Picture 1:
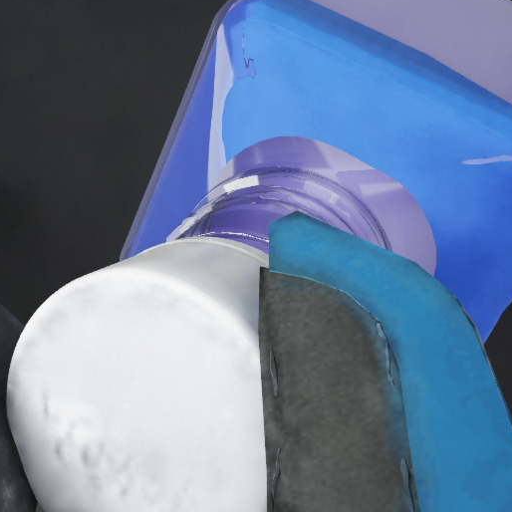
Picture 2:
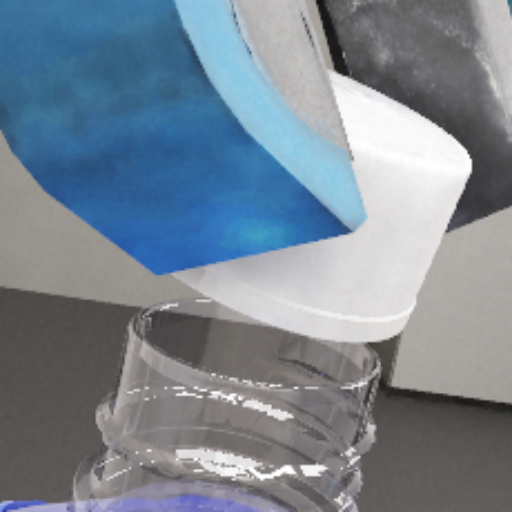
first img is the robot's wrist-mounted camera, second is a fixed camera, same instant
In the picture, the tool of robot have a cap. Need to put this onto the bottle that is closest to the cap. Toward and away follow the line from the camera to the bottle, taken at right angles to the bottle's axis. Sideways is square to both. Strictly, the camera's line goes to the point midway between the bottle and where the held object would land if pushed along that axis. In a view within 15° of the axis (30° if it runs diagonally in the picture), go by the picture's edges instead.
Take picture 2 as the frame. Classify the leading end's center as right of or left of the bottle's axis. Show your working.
Leading end at (267, 257), bottle at (258, 336)
Gap along the axis ≈ 10.0 mm
Pushed straight on, it lands at (253, 329)
Its miss has a component of 6.0 px left
Scale that way ≈ 7.52 px/mm
Offset = 6.0 / 7.52 = 0.8 mm
So: Left
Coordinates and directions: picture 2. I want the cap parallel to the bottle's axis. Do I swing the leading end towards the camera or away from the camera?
Towards
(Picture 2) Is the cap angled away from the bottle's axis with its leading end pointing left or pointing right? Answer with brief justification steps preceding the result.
Leading end at (267, 257)
20 mm back along its center line: (326, 122)
If it were straight, that would be at (295, 110)
The difference has a component of 32.2 px right
At about 7.69 px/mm, that's 32.2 / 7.69 = 4.2 mm
Its tail end leans asin(4.2 / 20) = 12° that way, so its leading end points left
So: Left
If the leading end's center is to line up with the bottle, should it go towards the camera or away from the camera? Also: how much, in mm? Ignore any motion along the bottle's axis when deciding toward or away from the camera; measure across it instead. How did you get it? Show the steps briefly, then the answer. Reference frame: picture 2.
Picture 2: leading end at (267, 257), bottle at (258, 336)
Picture 1: leading end at (210, 376), bottle at (238, 330)
Let g be the gap along the axis, d the offset away from picture 2's camera, and s the offset to the right in picture 2
s ≈ -0.8 mm
In picture 2 it looks 10.4 mm out along the axis: 0.95 g + 0.32 d = 10.4
In picture 1 it looks 7.6 mm out along the axis: 0.53 g + 0.84 d - 0.14 s = 7.6
Solving: g = 10.1 mm, d = 2.5 mm
So: Towards, 2.5 mm
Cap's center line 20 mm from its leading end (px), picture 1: (146, 418)
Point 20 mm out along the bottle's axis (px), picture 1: (194, 396)
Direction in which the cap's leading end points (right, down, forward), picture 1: [0.41, -0.12, 0.90]
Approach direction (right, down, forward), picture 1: [0.33, -0.34, 0.88]
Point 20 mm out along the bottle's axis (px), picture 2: (286, 189)
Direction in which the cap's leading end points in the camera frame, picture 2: [-0.40, 0.89, 0.21]
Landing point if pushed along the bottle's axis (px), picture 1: (231, 344)
